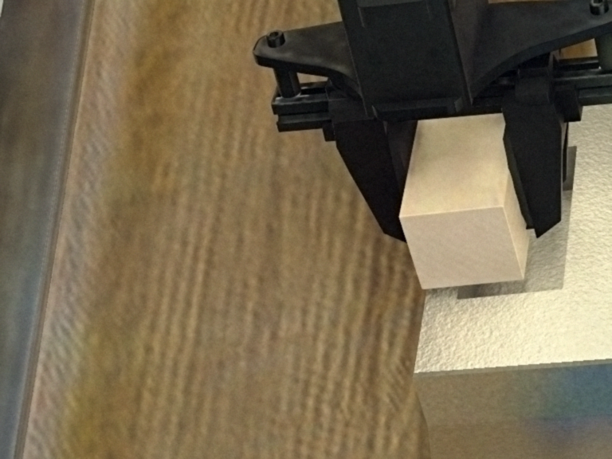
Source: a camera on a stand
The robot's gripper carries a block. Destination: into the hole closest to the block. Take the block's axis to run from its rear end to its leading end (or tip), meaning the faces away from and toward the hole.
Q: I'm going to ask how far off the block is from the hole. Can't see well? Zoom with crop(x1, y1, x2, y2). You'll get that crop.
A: crop(292, 70, 612, 390)
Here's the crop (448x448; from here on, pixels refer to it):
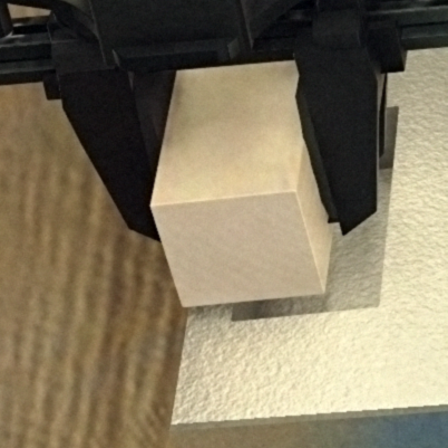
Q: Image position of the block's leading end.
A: [269, 201]
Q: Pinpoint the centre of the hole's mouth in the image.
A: [317, 210]
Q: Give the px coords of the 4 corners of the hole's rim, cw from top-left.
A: [260, 119], [399, 105], [379, 309], [230, 321]
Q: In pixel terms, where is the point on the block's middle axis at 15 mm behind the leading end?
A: [254, 147]
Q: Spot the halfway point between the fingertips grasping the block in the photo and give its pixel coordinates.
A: [264, 198]
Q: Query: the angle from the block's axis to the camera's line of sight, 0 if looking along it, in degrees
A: 50
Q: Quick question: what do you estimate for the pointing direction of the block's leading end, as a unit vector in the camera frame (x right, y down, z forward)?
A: [0.25, 0.74, 0.63]
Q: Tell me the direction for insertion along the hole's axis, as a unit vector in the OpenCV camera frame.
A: [0.25, 0.73, 0.63]
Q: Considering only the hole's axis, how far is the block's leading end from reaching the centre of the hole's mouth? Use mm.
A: 5.8 mm
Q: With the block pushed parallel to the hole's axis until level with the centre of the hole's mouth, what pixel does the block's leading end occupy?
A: [274, 221]
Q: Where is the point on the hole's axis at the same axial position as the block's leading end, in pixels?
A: [311, 190]
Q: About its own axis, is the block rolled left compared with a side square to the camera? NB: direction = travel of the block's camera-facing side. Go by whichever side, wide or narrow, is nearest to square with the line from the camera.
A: yes
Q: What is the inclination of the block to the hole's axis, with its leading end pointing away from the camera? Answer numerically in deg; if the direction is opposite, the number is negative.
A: 0
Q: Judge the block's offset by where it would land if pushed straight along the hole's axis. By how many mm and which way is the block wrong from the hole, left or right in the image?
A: 9.2 mm left
